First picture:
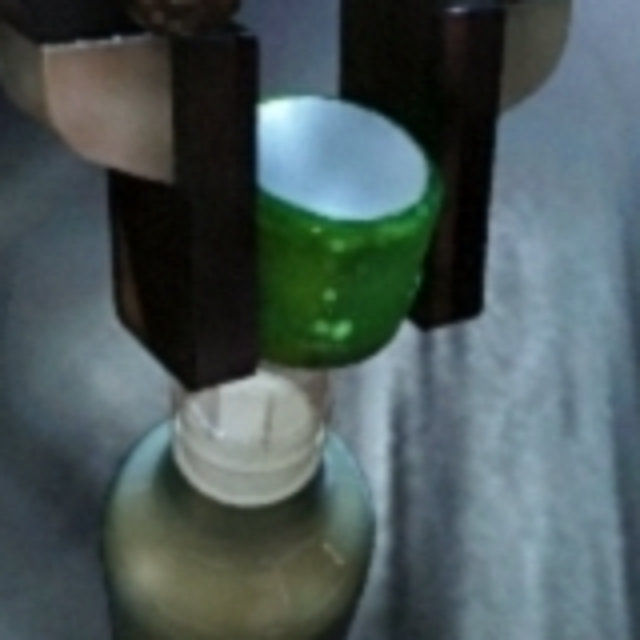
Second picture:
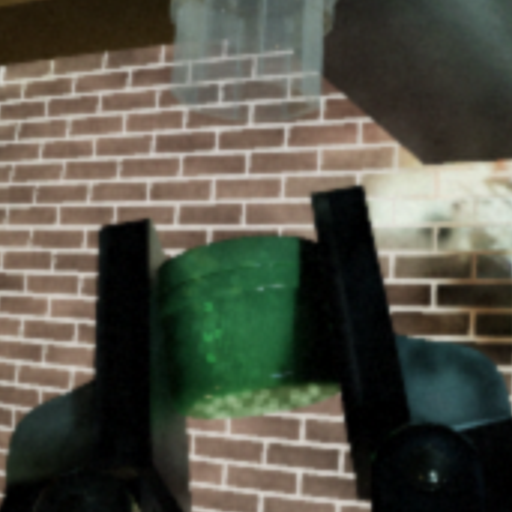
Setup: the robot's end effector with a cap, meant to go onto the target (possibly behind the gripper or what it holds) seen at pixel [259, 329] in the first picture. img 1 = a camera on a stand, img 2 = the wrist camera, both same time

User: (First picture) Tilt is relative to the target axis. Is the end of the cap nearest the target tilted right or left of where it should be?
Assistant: left

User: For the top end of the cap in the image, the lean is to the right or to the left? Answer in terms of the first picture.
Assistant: right

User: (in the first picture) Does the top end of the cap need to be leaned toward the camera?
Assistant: Yes

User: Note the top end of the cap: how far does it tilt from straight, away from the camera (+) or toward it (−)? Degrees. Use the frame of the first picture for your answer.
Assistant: 15°

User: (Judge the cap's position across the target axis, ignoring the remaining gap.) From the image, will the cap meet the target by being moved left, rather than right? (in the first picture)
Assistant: Yes

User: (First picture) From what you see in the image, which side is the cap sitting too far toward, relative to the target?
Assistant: The right

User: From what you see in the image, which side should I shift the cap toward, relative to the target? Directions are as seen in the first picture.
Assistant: The left

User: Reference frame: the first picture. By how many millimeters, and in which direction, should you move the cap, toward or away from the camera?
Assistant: 7.5 mm away from the camera

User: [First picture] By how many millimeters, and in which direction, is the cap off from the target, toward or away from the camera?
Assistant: 7.5 mm toward the camera
